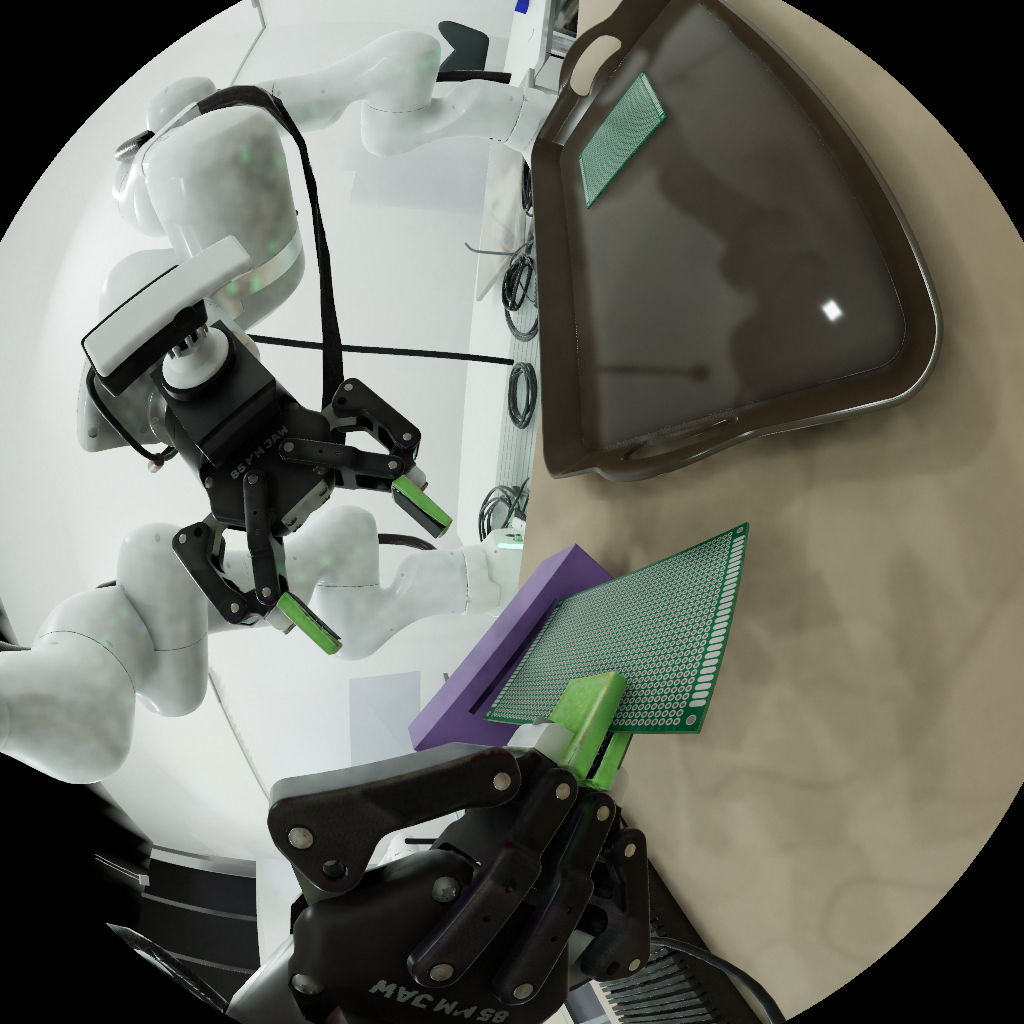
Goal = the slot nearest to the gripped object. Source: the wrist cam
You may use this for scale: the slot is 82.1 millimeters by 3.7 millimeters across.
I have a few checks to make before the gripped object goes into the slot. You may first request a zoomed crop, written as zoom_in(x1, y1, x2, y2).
zoom_in(420, 500, 820, 900)
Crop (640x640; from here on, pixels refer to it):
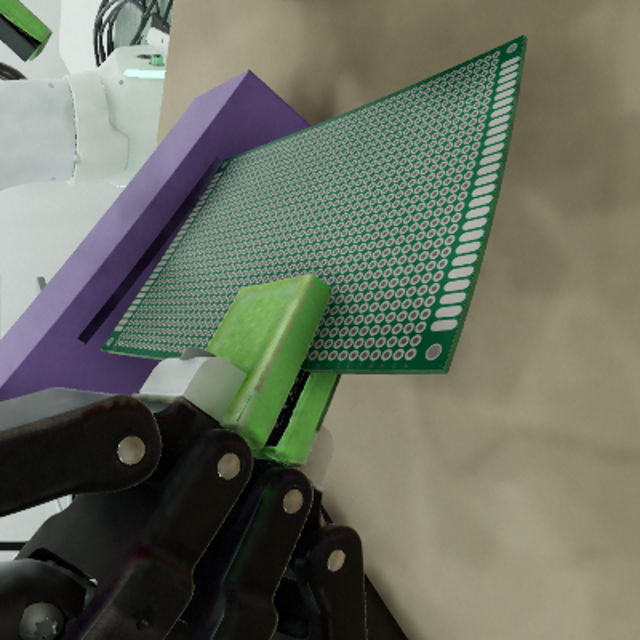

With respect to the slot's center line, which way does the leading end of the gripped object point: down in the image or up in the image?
Down

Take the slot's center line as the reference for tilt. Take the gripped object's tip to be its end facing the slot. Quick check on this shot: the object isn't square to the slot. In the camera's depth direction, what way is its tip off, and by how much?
Toward the camera, 11°

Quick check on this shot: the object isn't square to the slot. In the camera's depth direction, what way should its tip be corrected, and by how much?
Away from the camera, 11°

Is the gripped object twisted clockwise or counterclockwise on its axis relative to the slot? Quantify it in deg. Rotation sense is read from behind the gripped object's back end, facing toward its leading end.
0 degrees

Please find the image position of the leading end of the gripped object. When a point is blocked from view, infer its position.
(169, 250)

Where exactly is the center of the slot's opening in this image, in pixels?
(154, 248)

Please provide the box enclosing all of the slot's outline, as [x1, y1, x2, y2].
[77, 156, 224, 344]

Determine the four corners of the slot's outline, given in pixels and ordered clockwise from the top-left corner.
(216, 156), (224, 162), (85, 344), (77, 338)

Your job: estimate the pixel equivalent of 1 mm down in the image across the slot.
2.8

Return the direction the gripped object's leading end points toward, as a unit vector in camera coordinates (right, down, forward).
[-0.48, 0.39, 0.79]

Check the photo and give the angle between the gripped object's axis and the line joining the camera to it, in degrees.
31 degrees

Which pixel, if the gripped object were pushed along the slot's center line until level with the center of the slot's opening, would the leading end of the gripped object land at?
(154, 248)

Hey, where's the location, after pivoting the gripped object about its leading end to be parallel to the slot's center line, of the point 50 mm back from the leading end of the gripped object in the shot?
(235, 255)

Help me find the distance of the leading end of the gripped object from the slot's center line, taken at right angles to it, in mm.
0.1 mm
